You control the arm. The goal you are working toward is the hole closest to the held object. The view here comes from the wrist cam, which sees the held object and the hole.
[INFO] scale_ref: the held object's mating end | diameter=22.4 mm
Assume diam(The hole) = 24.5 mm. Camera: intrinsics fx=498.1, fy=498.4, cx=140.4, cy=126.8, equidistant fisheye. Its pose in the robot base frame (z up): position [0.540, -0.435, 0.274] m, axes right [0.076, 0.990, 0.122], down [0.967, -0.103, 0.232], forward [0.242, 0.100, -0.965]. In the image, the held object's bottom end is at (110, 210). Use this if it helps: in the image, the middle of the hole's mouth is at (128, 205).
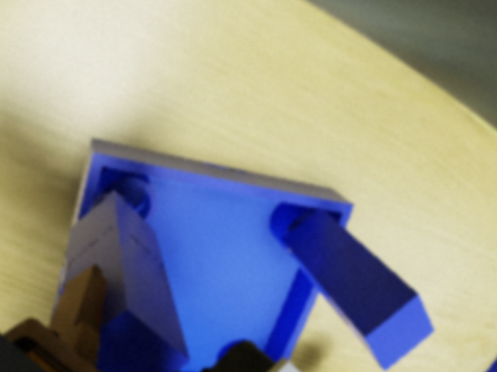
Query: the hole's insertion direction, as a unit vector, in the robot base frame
[0.00, 0.00, -1.00]
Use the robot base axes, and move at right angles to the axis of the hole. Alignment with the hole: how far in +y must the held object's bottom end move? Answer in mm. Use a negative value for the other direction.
9.5
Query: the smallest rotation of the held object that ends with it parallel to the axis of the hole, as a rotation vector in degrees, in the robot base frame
[-2, 0, 0]
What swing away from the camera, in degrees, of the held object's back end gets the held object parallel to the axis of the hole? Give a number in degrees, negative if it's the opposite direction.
0
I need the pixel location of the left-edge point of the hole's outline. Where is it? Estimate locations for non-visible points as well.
(105, 210)
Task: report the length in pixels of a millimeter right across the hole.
1.9
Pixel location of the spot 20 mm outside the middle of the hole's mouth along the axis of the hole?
(132, 220)
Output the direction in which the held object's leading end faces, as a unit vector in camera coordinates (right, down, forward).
[-0.09, -0.23, 0.97]
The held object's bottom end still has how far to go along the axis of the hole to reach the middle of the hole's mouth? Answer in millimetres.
Hard to tell from this far: probably 0 to 10 mm. A closer look would settle it.
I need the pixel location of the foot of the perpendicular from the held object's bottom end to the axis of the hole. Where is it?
(128, 205)
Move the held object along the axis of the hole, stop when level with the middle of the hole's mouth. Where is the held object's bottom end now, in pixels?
(110, 209)
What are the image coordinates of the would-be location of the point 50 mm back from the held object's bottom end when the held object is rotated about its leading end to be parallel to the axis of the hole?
(118, 254)
